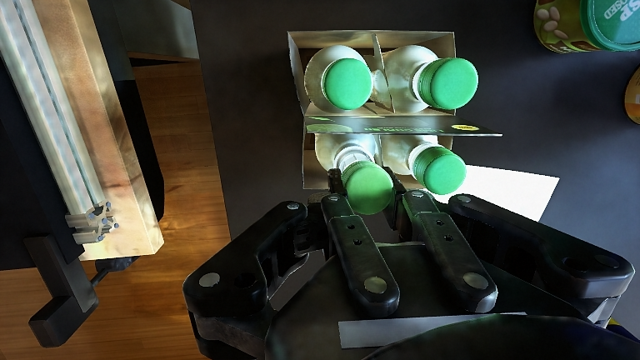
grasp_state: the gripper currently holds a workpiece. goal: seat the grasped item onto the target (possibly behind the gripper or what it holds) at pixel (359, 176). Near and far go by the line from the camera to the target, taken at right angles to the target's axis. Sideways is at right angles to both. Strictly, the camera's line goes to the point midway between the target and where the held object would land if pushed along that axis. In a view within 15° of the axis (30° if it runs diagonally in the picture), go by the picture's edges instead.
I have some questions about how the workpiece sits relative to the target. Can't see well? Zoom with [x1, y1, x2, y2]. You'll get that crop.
[310, 120, 410, 220]
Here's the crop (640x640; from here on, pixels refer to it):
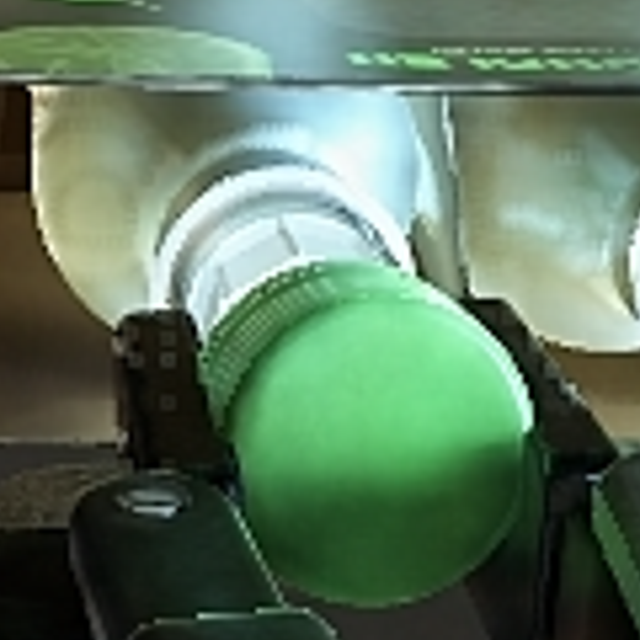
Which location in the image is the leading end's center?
(336, 407)
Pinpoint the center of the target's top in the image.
(313, 363)
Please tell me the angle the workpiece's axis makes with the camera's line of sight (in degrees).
16
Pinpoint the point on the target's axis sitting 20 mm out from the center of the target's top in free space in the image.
(353, 448)
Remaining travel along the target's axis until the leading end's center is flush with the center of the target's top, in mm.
8 mm
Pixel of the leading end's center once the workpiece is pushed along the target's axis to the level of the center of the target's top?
(322, 376)
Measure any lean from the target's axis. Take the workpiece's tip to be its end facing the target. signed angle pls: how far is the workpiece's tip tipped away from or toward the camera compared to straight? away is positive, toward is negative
+8°
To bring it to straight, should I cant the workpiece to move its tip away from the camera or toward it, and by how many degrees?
Tip toward the camera, 8°
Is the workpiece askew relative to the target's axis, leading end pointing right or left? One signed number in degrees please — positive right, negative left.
-5
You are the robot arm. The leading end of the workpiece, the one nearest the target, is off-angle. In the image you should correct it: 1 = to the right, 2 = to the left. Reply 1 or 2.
1
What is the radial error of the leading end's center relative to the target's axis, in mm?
2
